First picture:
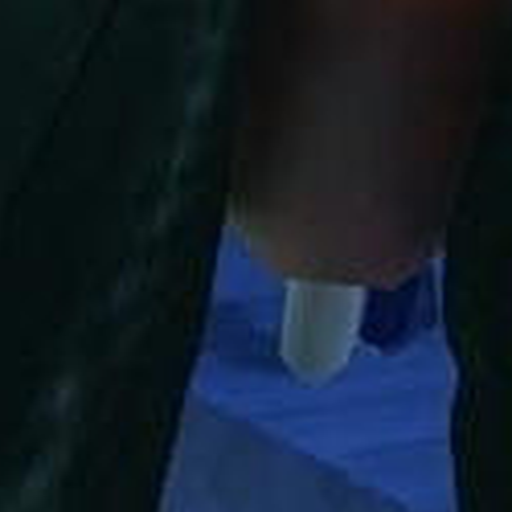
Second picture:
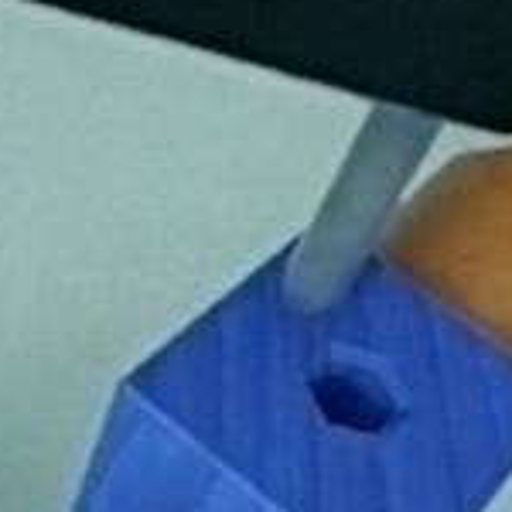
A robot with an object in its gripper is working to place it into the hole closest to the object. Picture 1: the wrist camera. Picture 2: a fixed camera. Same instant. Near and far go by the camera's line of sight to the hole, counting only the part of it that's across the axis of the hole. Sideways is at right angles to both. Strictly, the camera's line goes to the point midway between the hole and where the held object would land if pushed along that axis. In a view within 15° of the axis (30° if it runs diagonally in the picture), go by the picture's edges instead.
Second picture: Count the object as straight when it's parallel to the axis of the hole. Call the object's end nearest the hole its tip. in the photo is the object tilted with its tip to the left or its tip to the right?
left

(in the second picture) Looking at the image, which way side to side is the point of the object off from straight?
Left

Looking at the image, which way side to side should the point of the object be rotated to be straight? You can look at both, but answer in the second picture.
Right

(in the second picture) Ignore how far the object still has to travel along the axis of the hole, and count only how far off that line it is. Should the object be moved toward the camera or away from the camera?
toward the camera

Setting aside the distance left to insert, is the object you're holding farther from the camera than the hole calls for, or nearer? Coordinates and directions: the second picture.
Farther

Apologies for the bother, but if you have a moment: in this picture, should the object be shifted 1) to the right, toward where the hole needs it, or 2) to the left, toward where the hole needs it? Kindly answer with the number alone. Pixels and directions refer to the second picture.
1

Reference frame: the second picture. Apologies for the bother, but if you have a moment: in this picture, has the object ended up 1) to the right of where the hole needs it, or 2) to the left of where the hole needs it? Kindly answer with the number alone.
2
